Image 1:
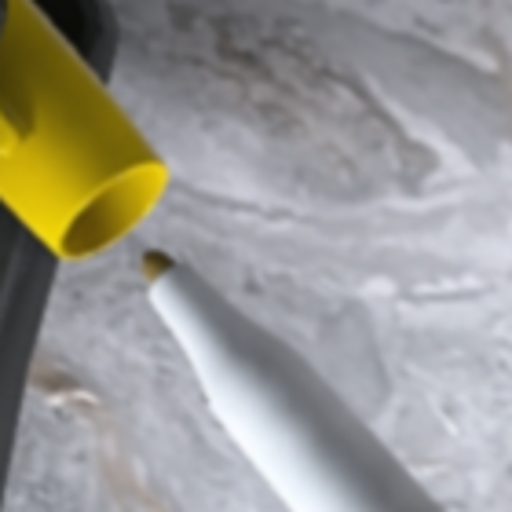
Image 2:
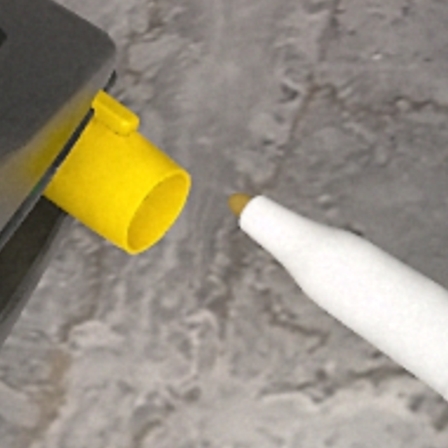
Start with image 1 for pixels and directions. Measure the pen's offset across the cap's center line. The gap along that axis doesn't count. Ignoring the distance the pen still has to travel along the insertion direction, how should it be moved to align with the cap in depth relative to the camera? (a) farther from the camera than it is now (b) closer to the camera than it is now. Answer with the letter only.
a
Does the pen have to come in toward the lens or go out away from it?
out
